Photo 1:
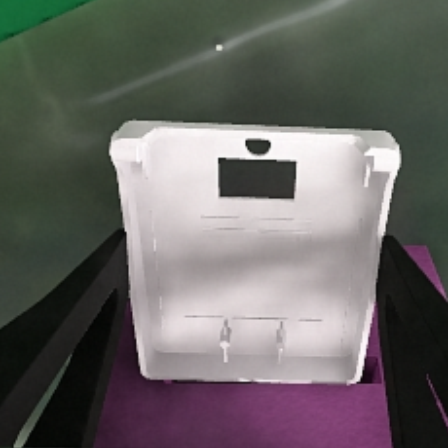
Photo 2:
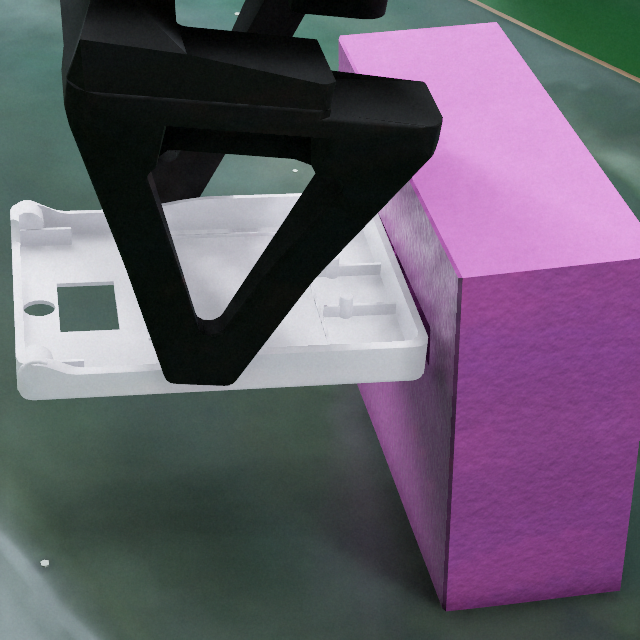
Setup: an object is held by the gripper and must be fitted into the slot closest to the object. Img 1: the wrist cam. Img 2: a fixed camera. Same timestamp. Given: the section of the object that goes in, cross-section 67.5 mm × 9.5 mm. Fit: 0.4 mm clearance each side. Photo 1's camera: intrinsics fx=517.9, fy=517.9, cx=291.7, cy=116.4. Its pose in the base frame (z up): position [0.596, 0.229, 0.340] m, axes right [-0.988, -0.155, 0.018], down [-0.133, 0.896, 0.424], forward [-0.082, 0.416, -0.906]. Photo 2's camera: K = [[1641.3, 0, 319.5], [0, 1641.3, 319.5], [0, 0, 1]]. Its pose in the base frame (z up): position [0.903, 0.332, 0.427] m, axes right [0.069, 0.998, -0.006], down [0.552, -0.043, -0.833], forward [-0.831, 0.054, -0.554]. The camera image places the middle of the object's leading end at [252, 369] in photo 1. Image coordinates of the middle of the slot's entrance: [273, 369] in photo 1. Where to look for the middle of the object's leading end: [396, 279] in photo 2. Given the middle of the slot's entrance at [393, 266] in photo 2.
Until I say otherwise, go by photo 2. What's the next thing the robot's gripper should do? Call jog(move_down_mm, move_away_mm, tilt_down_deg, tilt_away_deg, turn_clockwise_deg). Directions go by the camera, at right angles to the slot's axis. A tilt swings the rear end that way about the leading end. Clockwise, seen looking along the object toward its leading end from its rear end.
jog(-3.0, 6.2, 4, 1, 0)
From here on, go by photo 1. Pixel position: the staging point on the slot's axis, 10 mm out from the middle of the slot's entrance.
[274, 346]
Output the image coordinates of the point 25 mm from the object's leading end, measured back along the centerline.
[253, 314]
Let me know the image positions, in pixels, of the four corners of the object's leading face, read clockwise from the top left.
[151, 353], [353, 358], [357, 385], [144, 380]
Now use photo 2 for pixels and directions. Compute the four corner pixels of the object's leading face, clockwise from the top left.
[370, 191], [431, 342], [426, 378], [367, 225]
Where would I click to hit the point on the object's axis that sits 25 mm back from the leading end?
[289, 283]
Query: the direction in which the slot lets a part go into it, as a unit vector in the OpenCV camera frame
[0.98, -0.11, 0.16]
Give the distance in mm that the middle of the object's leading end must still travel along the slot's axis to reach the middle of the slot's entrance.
1 mm
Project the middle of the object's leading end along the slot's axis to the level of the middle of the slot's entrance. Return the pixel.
[400, 278]
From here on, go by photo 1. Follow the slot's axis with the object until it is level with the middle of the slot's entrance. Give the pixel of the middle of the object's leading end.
[252, 371]
